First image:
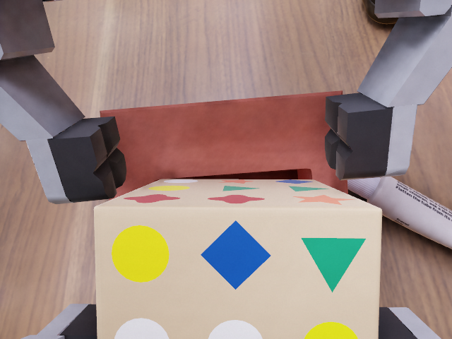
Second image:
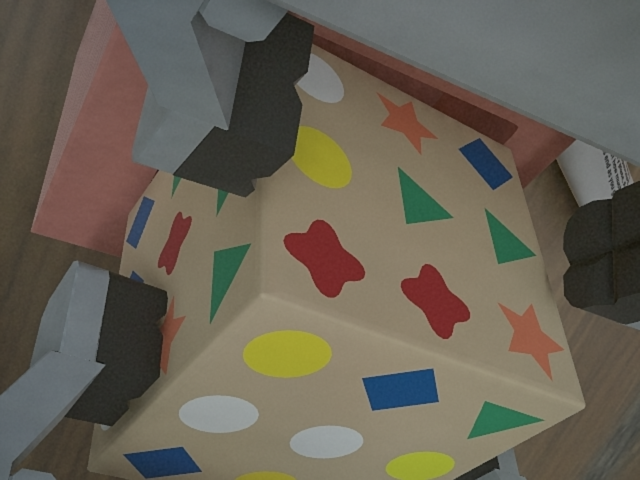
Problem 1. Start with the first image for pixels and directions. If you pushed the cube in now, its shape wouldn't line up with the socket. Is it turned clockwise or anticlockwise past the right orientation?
It's turned clockwise past it.
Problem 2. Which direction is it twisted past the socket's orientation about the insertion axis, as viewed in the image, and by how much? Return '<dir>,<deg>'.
clockwise,4
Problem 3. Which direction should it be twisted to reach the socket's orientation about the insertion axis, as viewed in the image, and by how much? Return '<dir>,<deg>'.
counterclockwise,4
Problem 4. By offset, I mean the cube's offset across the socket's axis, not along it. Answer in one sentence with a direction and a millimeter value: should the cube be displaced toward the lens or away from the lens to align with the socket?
It should be displaced 1 mm toward the lens.
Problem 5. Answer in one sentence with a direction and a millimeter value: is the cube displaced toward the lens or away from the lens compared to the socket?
It is displaced 1 mm away from the lens.
